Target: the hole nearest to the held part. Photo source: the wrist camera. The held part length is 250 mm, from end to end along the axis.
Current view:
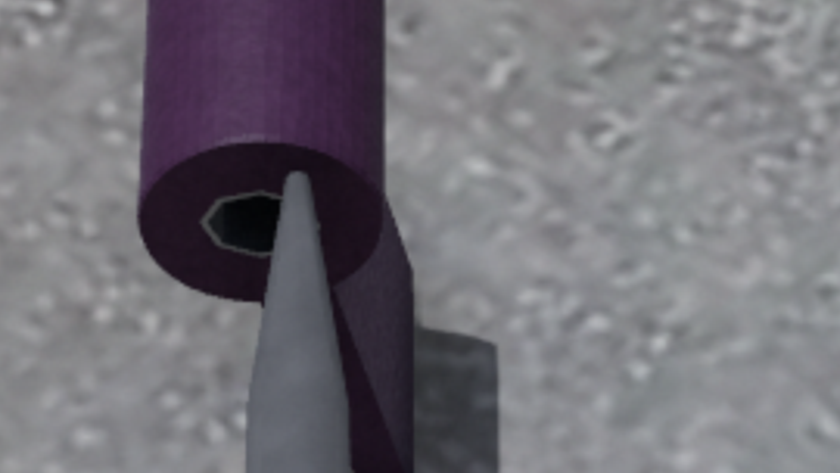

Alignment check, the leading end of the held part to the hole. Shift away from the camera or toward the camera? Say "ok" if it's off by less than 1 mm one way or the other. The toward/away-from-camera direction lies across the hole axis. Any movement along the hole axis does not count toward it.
Away
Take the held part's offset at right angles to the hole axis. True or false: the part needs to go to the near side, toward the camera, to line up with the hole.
False
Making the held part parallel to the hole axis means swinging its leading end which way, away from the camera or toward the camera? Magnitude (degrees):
Toward, 4.1°
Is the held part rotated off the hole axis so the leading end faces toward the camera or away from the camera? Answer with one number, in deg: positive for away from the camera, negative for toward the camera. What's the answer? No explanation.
4.1
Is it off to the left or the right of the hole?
right
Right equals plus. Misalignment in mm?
3.0 mm
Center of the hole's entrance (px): (260, 224)
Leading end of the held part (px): (297, 179)
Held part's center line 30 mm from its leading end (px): (296, 452)
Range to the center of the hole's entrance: 31.4 cm
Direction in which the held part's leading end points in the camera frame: [0.06, -0.82, 0.58]
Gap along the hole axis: 0.9 mm
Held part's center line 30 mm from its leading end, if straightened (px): (292, 470)
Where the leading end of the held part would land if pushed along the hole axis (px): (297, 172)
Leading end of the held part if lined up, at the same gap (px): (260, 232)
